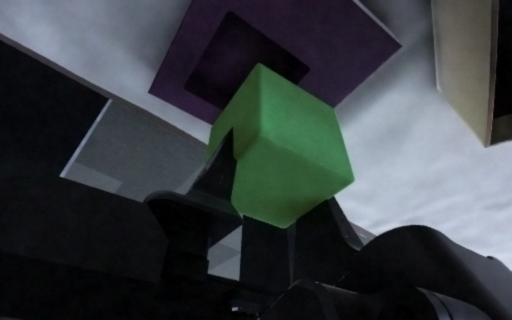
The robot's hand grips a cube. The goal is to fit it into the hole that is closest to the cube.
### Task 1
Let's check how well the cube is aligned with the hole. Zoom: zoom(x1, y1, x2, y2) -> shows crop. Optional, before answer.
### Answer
zoom(100, 0, 410, 310)
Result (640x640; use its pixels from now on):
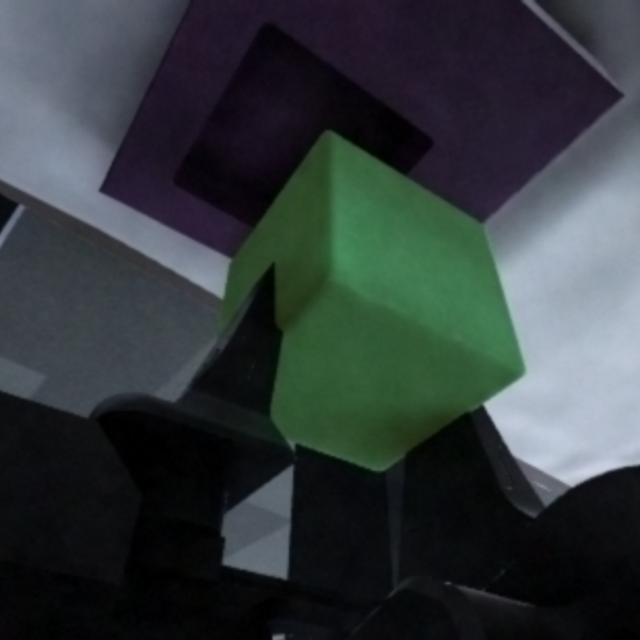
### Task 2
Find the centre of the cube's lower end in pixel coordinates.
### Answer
(352, 244)
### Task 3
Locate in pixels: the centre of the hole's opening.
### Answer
(299, 162)
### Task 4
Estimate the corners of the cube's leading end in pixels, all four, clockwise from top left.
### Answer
(326, 125), (486, 223), (371, 330), (228, 263)
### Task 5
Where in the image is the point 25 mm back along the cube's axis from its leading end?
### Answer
(354, 299)
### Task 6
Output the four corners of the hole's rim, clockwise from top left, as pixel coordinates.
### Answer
(265, 18), (437, 141), (323, 266), (170, 182)
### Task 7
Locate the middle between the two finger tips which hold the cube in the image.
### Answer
(353, 313)
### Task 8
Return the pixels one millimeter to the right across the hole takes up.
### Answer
3.1
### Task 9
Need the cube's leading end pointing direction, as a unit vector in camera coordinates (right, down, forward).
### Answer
[0.01, -0.74, 0.67]
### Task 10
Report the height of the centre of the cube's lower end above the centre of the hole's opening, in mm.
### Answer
16.4
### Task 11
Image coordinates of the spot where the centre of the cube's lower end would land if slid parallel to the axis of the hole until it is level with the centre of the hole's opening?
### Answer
(351, 214)
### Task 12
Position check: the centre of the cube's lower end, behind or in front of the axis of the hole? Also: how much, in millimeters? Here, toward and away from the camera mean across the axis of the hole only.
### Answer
19.3 mm behind
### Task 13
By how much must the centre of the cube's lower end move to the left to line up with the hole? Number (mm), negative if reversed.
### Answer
17.6
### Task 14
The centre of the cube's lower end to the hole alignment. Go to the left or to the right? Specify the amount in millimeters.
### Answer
17.6 mm left
